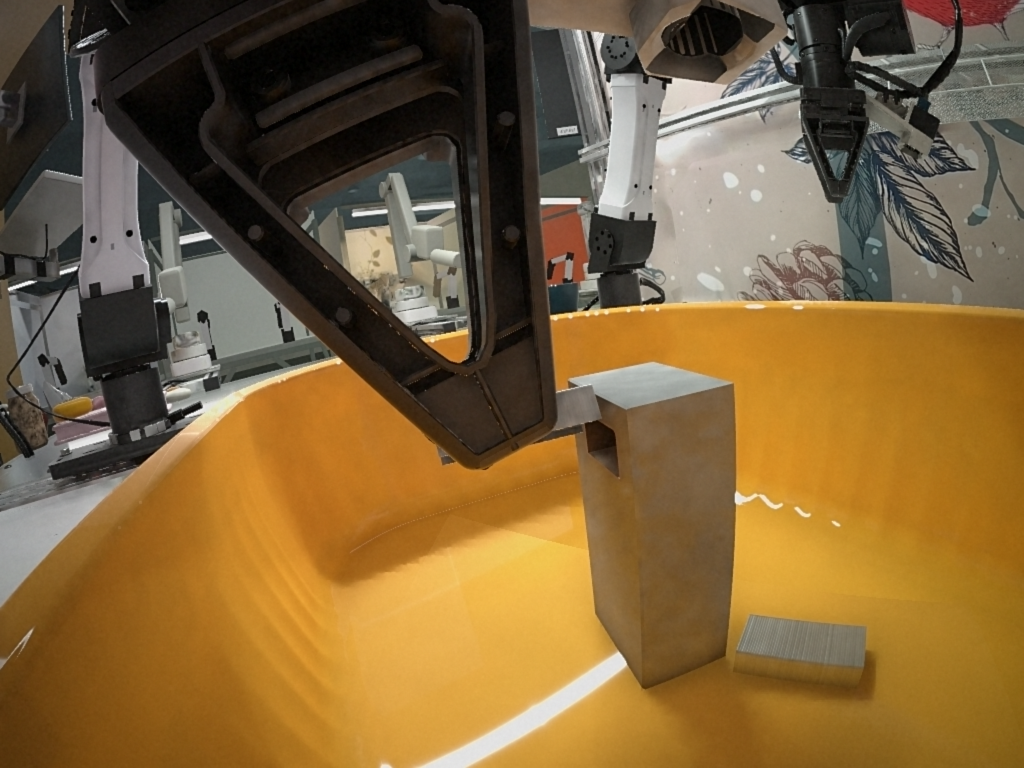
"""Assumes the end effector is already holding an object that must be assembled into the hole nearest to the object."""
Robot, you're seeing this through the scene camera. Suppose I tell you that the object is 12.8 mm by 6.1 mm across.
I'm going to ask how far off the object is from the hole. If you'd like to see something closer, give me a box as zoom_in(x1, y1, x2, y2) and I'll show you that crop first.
zoom_in(500, 290, 740, 530)
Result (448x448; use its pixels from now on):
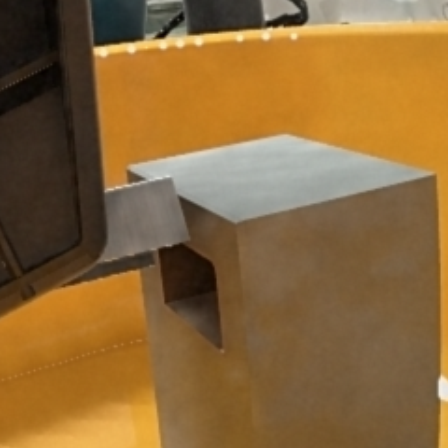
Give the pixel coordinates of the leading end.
(162, 222)
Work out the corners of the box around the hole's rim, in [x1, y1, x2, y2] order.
[155, 225, 223, 353]
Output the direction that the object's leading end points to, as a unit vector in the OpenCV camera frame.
[0.96, -0.21, 0.16]
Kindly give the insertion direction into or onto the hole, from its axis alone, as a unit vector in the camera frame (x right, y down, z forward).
[0.97, -0.19, 0.17]
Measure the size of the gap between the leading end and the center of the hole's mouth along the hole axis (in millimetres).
1
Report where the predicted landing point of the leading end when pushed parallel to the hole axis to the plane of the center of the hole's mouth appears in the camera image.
(174, 219)
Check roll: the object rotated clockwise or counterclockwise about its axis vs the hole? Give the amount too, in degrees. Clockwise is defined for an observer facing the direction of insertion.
25° counterclockwise
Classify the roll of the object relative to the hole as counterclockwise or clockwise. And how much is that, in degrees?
25° counterclockwise
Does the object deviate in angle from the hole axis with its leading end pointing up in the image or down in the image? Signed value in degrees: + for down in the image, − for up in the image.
-1
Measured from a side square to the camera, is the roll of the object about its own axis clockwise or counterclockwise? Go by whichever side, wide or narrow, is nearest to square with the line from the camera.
counterclockwise
